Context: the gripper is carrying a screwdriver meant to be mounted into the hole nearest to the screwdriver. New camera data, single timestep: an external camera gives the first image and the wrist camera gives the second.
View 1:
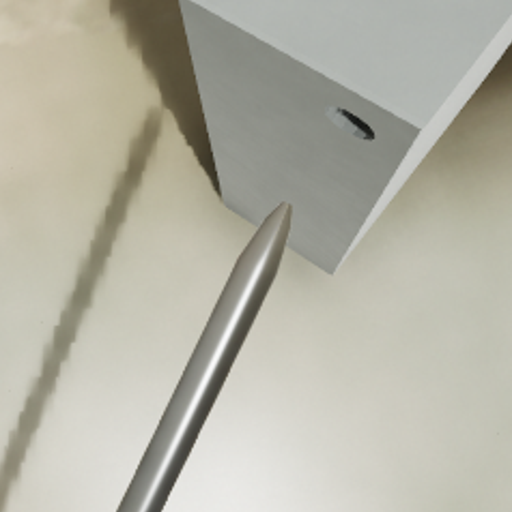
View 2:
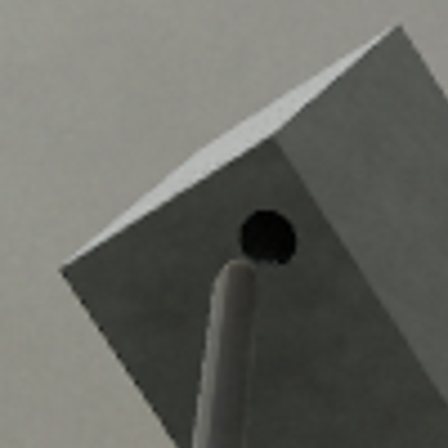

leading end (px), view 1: (287, 203)
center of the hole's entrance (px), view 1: (349, 123)
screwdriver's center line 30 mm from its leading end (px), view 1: (155, 475)
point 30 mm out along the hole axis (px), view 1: (157, 376)
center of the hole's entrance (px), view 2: (267, 239)
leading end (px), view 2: (238, 266)
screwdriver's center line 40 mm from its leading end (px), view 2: (222, 420)
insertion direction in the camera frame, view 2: [0.30, -0.34, 0.89]
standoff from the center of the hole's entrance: 9 mm
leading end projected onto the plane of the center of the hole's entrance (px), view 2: (267, 239)
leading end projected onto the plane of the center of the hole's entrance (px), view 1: (348, 122)
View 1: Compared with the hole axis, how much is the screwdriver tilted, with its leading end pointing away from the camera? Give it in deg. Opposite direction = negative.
-8
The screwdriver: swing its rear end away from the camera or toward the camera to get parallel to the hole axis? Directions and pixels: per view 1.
toward
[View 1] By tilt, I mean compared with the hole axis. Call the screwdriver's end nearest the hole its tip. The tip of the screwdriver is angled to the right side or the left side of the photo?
It is angled to the left side.
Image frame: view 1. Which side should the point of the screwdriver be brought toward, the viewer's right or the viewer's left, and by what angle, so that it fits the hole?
The viewer's right, 11°
